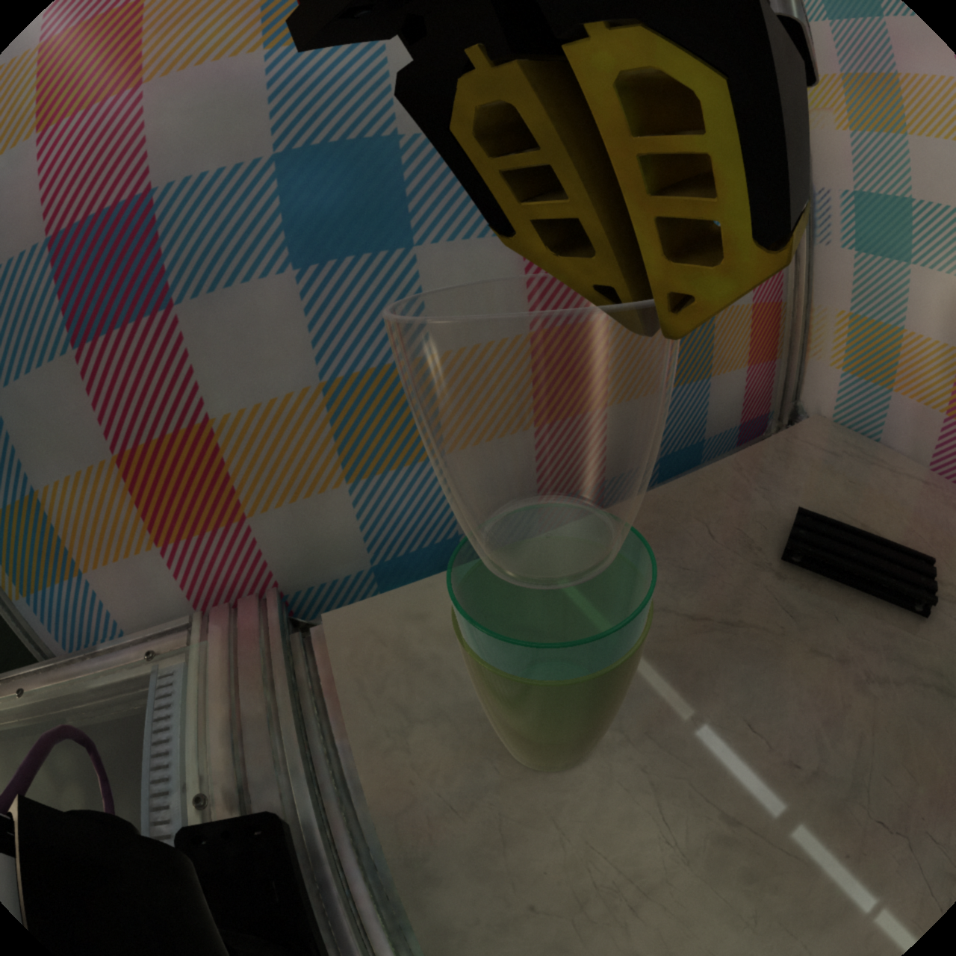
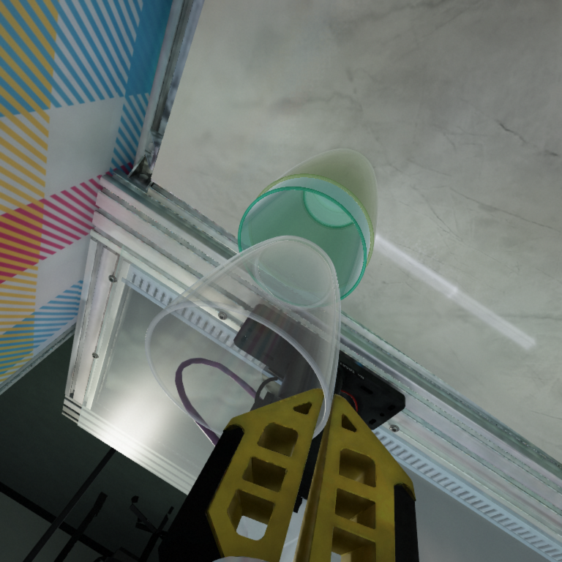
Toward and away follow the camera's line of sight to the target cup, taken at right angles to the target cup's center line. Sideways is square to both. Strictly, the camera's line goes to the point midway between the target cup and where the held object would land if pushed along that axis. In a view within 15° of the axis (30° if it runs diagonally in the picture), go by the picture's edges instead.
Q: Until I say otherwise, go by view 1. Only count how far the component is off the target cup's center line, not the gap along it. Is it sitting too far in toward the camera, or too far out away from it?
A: Too far in toward the camera
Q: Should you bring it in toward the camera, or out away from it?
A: Out away from it
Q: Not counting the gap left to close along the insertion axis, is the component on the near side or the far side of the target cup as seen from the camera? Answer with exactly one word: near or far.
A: near
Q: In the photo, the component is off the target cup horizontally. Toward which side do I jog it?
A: The right side
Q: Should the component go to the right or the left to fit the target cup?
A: It should go to the right.
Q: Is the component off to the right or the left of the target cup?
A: It's off to the left.
